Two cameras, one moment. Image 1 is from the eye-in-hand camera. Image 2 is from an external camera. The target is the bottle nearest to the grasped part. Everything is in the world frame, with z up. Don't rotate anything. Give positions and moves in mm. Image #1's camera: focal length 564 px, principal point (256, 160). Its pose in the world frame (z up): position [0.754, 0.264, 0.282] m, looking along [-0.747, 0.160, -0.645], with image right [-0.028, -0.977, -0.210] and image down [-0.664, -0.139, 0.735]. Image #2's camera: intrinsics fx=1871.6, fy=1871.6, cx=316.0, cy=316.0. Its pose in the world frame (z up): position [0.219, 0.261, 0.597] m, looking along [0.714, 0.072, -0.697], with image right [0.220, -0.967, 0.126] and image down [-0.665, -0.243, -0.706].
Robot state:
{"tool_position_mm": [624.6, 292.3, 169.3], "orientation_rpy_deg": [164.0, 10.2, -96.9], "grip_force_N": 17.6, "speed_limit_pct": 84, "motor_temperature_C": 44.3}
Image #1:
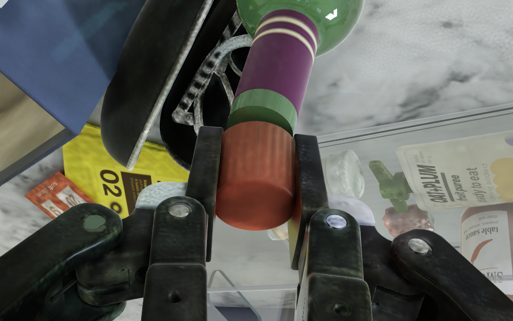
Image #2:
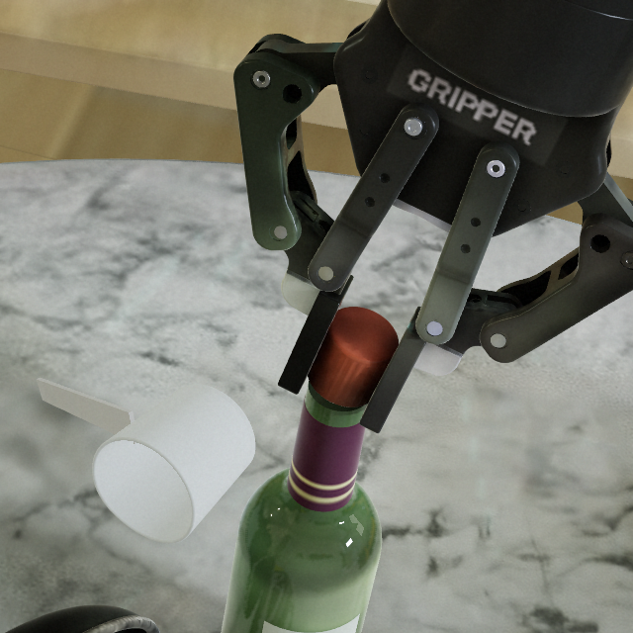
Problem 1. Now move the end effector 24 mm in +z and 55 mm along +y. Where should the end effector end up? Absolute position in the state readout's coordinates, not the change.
[624.6, 347.3, 193.3]
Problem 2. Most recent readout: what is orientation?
[164.0, 10.2, -96.9]
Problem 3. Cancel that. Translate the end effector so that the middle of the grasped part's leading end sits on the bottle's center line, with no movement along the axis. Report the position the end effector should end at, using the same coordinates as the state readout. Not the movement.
[626.3, 292.6, 169.3]
